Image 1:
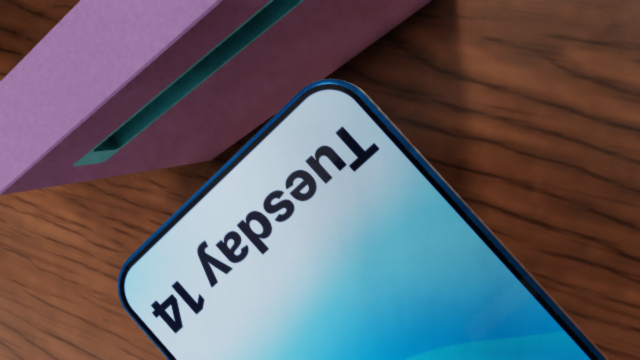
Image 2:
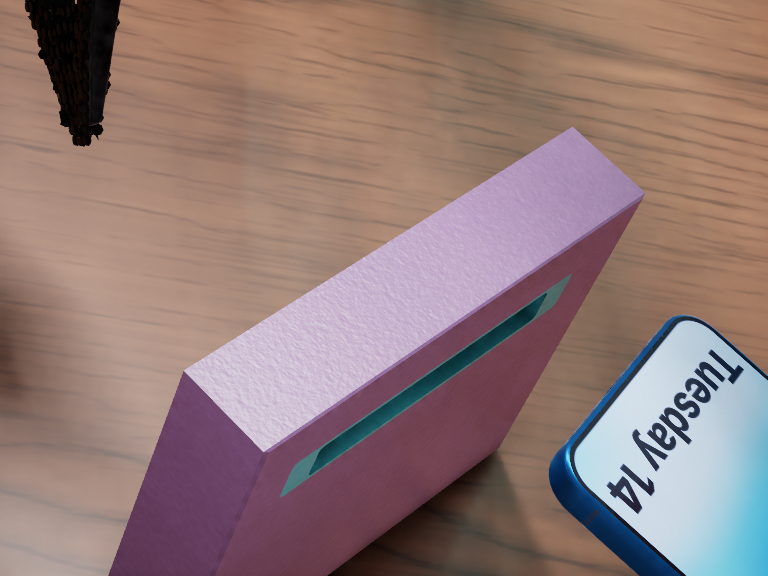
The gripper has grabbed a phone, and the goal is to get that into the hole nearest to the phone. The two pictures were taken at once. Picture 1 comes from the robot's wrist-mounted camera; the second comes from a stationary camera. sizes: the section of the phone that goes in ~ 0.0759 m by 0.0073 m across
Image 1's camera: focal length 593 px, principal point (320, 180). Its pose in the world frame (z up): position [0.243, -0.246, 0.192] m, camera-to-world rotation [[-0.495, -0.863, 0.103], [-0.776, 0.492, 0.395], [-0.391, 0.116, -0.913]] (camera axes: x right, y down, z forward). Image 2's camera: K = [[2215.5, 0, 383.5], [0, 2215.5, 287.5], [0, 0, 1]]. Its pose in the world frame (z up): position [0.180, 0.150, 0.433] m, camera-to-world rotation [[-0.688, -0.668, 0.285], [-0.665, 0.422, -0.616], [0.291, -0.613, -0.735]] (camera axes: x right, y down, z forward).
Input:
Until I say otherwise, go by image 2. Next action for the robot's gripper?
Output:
Tilt the phone's back end 12° toward the camera, pivoting on its leading end. Turn it 11° counterclockwise, as seen from its back end. Move the phone 27.3 mm down in the image and 16.3 mm away from the camera. Then slide it straight in.
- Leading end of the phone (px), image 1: (214, 175)
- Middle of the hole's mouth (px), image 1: (191, 79)
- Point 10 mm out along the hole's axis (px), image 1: (207, 109)
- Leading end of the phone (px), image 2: (612, 385)
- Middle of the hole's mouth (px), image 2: (433, 380)
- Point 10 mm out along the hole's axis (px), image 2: (463, 409)
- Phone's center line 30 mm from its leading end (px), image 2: (715, 477)
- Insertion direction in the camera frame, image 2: [-0.69, -0.67, 0.28]
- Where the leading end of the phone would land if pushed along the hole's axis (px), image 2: (503, 281)
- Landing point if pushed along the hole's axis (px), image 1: (145, 50)
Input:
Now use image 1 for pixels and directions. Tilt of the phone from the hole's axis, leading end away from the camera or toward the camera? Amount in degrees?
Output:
Toward, 2°
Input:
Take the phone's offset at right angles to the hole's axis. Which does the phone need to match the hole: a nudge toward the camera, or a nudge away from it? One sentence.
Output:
It needs a nudge away from the camera.
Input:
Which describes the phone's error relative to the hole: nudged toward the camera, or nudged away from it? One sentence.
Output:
It's nudged toward the camera.
